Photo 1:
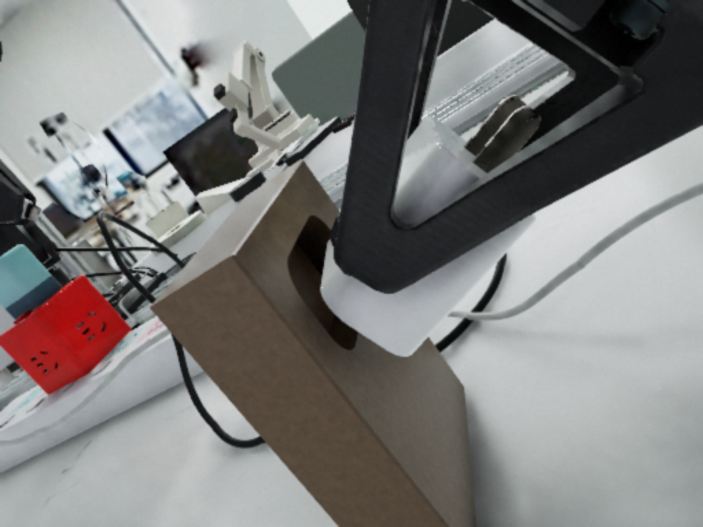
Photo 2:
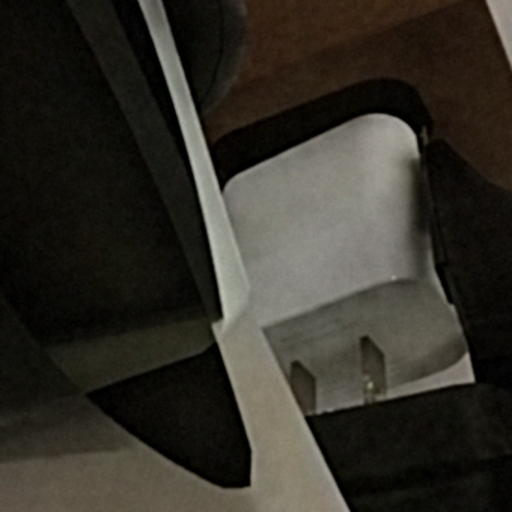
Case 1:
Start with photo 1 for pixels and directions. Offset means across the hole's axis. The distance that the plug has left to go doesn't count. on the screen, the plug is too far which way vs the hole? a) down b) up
a

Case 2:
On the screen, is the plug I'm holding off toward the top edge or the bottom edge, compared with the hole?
bottom

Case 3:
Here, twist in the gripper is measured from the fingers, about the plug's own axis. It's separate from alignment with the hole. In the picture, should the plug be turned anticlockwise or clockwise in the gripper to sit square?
clockwise

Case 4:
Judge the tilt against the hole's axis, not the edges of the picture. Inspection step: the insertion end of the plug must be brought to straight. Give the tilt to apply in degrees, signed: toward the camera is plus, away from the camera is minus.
4°

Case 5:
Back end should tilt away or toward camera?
away

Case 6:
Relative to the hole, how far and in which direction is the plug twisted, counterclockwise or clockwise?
It's twisted 4° counterclockwise.

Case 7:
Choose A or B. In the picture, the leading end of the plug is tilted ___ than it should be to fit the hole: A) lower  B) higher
A
